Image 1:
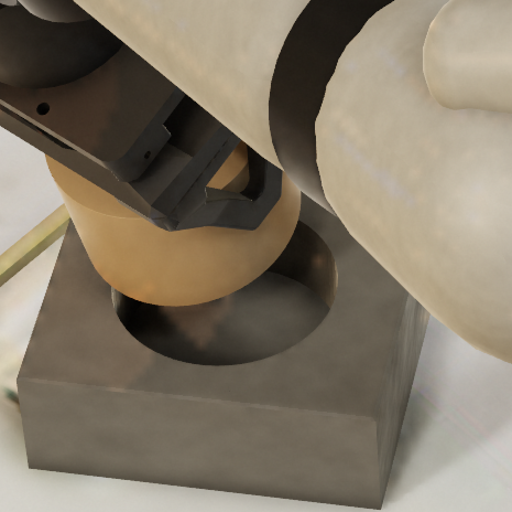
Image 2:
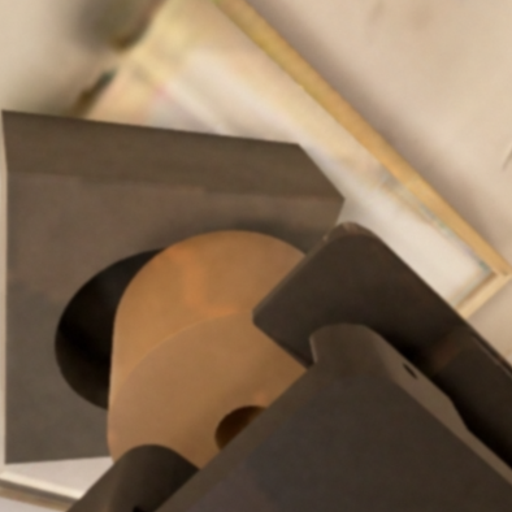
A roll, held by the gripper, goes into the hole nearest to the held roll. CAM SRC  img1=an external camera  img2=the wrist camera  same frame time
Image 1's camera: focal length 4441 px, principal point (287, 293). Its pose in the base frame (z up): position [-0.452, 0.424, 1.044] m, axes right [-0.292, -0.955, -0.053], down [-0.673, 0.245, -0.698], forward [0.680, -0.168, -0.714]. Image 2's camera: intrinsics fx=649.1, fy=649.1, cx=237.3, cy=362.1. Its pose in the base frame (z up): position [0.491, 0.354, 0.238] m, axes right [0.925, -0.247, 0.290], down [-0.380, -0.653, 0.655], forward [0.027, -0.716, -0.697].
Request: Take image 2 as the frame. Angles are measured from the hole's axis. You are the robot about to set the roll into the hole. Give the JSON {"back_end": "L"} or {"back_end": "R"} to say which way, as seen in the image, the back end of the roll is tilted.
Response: {"back_end": "L"}
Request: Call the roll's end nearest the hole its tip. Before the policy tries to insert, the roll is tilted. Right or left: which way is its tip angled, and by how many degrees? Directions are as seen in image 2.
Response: Right, 7 degrees
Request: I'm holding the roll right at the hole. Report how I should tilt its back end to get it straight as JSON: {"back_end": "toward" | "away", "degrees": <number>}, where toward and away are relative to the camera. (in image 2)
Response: {"back_end": "away", "degrees": 12}
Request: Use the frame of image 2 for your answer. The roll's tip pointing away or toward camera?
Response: away
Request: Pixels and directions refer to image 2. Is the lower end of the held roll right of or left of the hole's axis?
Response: right
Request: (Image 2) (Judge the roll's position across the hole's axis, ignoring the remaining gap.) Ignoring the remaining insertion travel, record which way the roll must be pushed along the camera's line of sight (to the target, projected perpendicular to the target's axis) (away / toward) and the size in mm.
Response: Away, 4.3 mm
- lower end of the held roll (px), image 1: (192, 214)
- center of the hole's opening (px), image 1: (224, 283)
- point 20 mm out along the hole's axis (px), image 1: (220, 236)
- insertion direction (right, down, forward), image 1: [0.05, 0.70, 0.71]
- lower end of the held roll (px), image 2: (227, 335)
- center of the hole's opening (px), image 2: (165, 340)
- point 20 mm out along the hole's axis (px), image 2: (179, 381)
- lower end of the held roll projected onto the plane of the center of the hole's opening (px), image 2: (216, 309)
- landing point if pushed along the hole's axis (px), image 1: (195, 244)
